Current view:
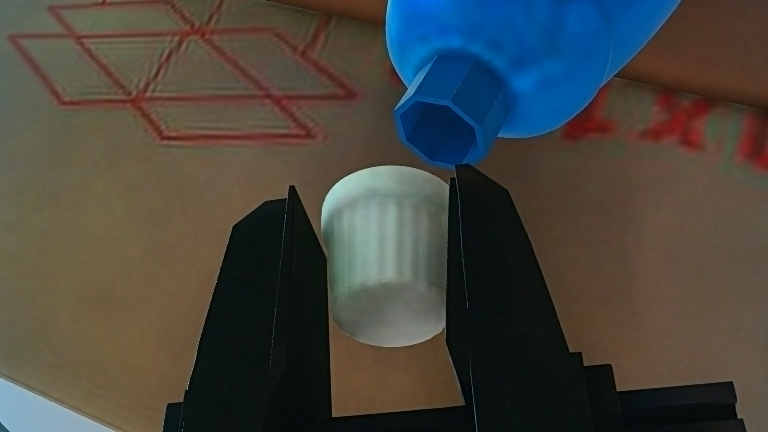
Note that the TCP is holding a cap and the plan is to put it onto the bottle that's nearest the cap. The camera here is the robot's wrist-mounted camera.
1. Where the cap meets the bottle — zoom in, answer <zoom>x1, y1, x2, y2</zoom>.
<zoom>240, 52, 620, 432</zoom>
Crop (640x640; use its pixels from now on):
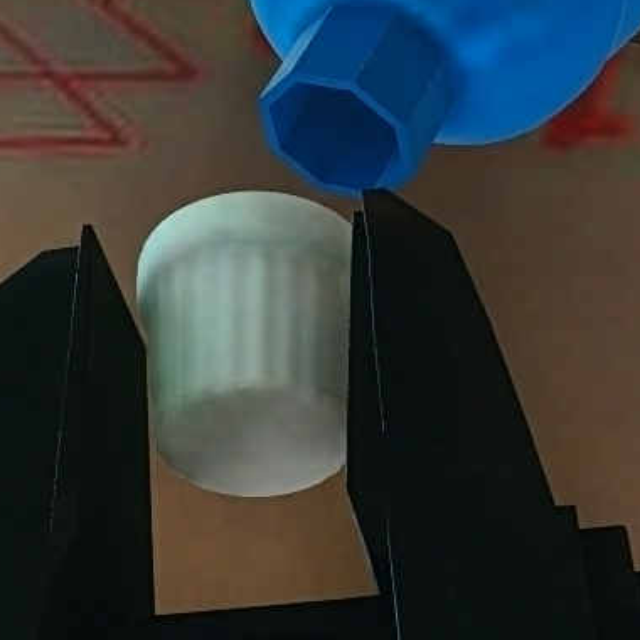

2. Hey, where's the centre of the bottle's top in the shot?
[335, 138]

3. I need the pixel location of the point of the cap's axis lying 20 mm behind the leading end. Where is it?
[255, 414]

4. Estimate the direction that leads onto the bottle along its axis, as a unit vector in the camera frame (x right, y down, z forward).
[0.44, -0.72, 0.54]

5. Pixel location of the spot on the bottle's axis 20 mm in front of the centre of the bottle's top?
[262, 258]

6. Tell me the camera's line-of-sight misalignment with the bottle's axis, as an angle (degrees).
51°

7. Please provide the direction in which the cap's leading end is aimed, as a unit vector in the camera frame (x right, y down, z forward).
[0.01, -0.75, 0.66]

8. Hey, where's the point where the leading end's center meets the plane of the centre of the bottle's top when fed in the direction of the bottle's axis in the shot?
[334, 138]

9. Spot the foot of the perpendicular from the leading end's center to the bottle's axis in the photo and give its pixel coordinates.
[256, 268]

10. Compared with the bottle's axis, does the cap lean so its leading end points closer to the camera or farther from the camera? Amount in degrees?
Farther, 13°

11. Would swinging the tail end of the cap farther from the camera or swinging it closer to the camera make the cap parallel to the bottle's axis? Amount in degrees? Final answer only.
Farther, 13°

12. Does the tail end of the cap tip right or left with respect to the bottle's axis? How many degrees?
Right, 23°

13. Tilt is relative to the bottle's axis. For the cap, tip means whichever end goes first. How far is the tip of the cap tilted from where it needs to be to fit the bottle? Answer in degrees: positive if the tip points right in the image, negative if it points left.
-23°

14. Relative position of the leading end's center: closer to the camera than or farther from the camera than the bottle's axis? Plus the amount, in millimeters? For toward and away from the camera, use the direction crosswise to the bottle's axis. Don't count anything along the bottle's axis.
Farther, 0.1 mm

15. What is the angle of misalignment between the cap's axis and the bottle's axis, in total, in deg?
26°
